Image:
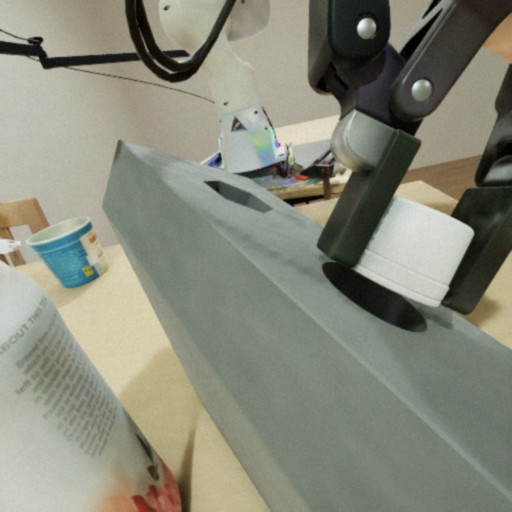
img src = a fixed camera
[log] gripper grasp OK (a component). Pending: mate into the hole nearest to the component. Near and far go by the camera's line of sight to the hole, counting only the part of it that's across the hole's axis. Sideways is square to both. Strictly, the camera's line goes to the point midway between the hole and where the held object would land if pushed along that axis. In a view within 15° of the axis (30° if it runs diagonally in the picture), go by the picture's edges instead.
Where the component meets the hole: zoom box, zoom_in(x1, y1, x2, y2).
zoom_in(260, 190, 480, 410)
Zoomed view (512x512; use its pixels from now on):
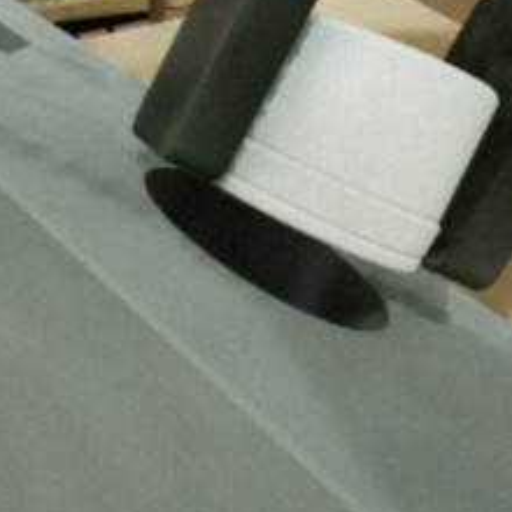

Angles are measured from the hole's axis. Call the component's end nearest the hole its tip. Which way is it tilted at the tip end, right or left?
right

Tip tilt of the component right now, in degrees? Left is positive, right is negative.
-5°

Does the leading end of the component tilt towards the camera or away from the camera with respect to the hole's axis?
towards

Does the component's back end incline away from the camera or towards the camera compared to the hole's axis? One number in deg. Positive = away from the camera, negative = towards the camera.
7

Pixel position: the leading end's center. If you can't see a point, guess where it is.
[287, 208]

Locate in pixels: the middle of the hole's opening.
[262, 239]

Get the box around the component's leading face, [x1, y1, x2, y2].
[175, 154, 413, 274]

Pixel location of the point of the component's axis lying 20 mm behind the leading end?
[363, 74]

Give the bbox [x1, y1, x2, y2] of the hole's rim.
[145, 167, 389, 331]

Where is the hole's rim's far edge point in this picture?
[280, 213]

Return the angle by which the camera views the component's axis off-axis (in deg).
84 degrees

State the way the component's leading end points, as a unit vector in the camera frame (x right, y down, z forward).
[-0.40, 0.89, 0.22]

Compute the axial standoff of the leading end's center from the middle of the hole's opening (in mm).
5.5 mm

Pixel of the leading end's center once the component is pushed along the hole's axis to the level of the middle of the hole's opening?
[265, 240]

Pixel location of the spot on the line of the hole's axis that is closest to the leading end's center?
[284, 206]
